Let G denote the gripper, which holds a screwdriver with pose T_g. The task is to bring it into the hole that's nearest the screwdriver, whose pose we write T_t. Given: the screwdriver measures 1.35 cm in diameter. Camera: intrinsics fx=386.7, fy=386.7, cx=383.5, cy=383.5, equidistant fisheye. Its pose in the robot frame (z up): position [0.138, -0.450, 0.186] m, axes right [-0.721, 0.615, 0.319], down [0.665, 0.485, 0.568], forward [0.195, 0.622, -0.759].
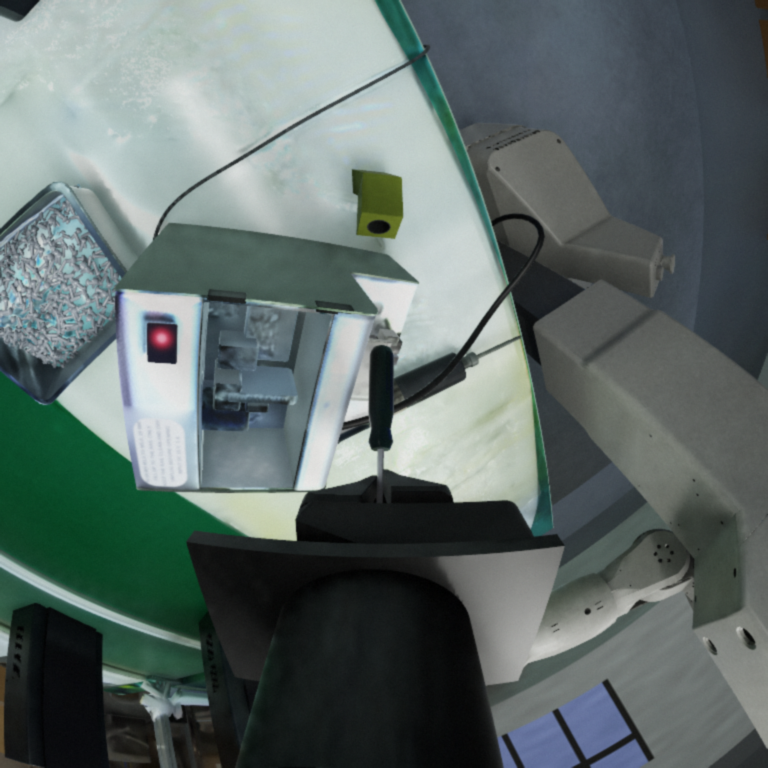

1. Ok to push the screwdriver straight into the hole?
No. Swing the screwdriver's tail end 9° away from the viewer, pivoting on its leading end. Shift the screwdriver 1.7 mm to the left. Then slide it straight in.
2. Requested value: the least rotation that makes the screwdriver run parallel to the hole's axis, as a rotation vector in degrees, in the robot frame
[-7, 5, 3]
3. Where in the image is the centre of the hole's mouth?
(378, 227)
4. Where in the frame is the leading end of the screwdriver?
(381, 347)
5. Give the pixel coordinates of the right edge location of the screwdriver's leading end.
(391, 347)
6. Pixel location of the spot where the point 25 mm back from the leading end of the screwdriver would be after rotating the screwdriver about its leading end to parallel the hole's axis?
(381, 389)
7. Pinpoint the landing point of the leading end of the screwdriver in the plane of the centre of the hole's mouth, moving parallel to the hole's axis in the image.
(381, 227)
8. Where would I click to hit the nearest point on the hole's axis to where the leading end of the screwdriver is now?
(378, 347)
